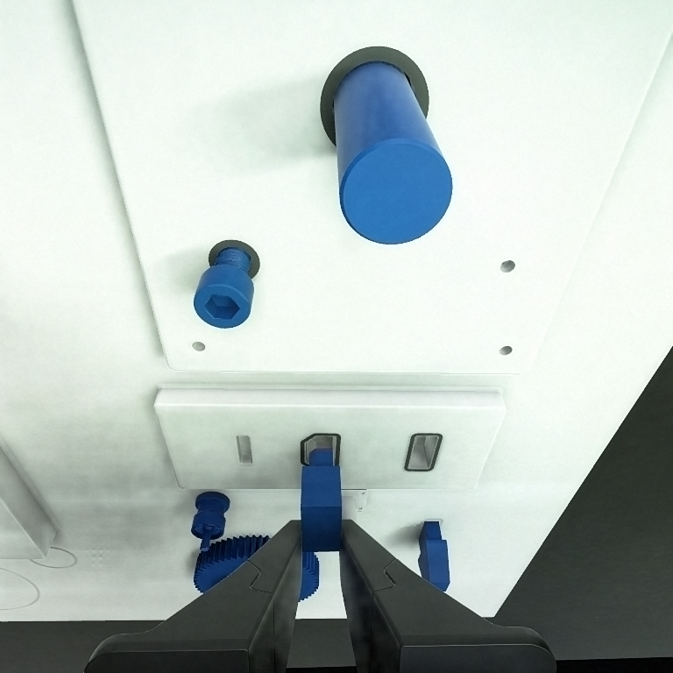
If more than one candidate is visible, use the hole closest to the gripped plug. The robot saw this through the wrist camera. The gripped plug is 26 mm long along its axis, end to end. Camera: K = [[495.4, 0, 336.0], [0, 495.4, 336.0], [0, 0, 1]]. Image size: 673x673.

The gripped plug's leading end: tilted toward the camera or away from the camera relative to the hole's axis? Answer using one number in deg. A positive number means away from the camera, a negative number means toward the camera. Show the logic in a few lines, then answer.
If it were straight, the gripped plug would be seen about 56° from end-on
It's seen about 46° from end-on
Its rear end leans 56 - 46 = 10° toward the camera, so its leading end points away from the camera
=> 10

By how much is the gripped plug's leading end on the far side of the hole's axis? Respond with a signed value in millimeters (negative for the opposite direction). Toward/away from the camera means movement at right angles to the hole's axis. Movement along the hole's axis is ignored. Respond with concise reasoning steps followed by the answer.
Leading end at (321,465), hole at (320,453)
Gap along the axis ≈ 6.4 mm
Pushed straight in, it lands at (321,450)
Its miss has a component of 2.9 px toward the camera
Scale that way ≈ 1.66 px/mm
Offset = 2.9 / 1.66 = 1.7 mm
=> -1.7

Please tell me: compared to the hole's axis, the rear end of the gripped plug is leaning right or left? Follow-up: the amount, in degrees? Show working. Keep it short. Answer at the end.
Leading end at (321,465)
20 mm back along its center line: (321,513)
If it were straight, that would be at (320,519)
The difference has a component of 0.3 px right
At about 3.17 px/mm, that's 0.3 / 3.17 = 0.1 mm
Its rear end leans asin(0.1 / 20) = 0° that way
=> 0°
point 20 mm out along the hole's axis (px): (320,504)
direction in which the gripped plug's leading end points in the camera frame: [-0.03, -0.52, 0.85]
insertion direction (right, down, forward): [-0.02, -0.66, 0.75]
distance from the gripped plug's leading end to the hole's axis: 1.7 mm
